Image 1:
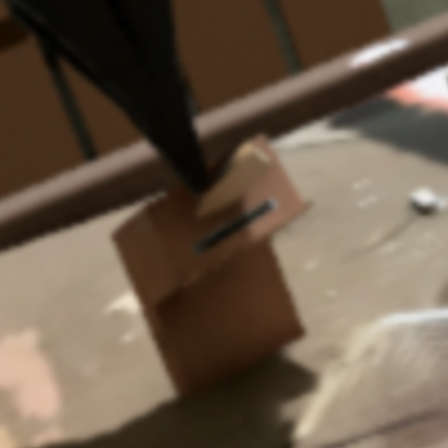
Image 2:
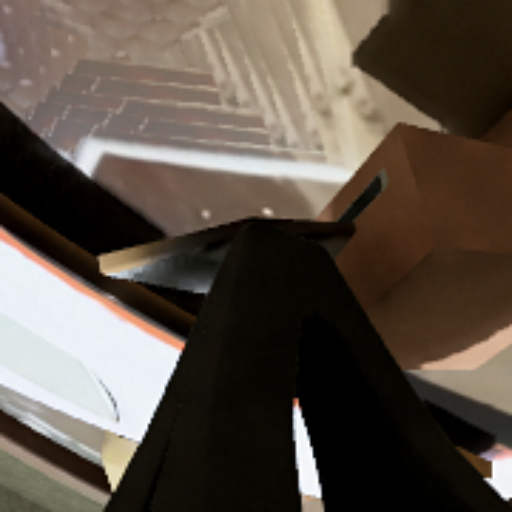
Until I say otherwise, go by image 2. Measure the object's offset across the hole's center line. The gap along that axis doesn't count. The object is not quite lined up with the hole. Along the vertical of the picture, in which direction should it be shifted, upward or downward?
Upward

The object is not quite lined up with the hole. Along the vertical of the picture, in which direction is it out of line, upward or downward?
Downward

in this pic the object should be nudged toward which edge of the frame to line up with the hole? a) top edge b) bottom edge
a

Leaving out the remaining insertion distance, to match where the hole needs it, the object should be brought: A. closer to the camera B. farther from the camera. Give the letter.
B

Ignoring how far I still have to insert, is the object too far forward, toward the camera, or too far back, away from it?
It's too far forward.

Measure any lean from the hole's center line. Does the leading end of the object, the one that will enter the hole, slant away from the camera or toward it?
away

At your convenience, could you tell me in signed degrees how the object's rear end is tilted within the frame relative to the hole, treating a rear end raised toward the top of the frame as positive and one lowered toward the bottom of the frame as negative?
-10°

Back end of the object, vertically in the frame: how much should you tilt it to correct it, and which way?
10°, up

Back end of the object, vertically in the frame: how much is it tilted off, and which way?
10°, down
